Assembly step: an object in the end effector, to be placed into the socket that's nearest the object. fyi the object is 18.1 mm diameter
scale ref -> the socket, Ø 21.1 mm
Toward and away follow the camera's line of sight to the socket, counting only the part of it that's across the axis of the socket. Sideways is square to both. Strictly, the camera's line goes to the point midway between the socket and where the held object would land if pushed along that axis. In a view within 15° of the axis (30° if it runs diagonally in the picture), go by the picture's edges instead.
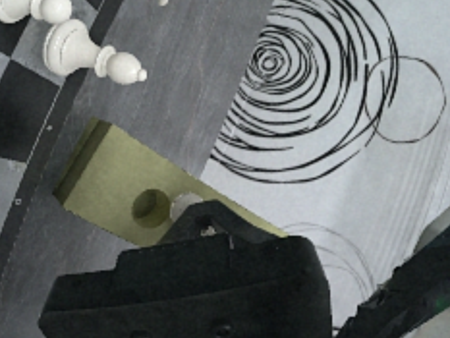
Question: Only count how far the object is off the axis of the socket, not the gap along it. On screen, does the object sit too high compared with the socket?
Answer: Yes
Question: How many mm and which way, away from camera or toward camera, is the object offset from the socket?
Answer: 12 mm away from the camera.
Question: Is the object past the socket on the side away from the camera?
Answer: Yes
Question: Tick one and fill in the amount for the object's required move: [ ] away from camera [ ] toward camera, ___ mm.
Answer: Toward camera, 12 mm
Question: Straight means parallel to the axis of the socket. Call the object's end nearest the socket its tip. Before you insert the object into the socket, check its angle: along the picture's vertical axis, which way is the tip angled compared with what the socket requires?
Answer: Up
